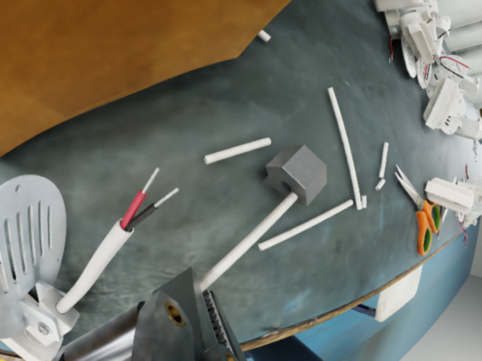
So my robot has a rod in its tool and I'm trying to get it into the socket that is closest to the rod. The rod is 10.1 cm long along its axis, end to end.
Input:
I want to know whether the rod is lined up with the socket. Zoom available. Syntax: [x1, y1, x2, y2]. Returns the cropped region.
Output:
[240, 160, 340, 260]
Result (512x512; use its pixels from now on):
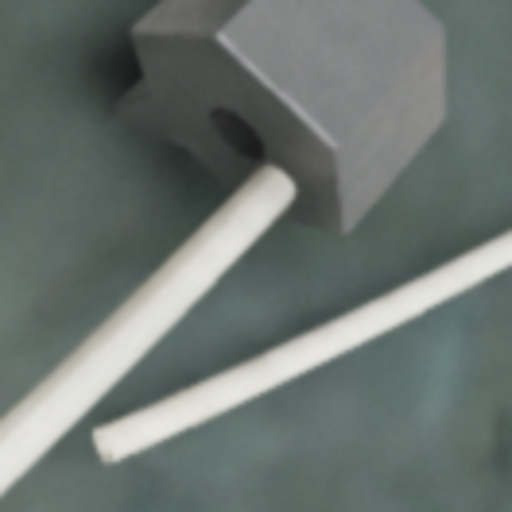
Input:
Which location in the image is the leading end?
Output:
(276, 183)
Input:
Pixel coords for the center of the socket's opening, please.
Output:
(237, 133)
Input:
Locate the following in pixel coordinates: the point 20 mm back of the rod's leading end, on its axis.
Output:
(167, 294)
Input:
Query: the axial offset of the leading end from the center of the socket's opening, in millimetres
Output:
1.4
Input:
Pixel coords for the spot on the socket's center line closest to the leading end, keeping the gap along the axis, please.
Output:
(229, 141)
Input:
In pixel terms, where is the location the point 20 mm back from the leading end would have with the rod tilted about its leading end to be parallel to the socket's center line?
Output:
(161, 306)
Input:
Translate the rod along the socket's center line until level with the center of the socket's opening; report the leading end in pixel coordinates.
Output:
(284, 174)
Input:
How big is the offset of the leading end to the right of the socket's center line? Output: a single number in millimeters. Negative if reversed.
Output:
7.2
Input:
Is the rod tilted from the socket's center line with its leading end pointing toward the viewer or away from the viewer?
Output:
Away
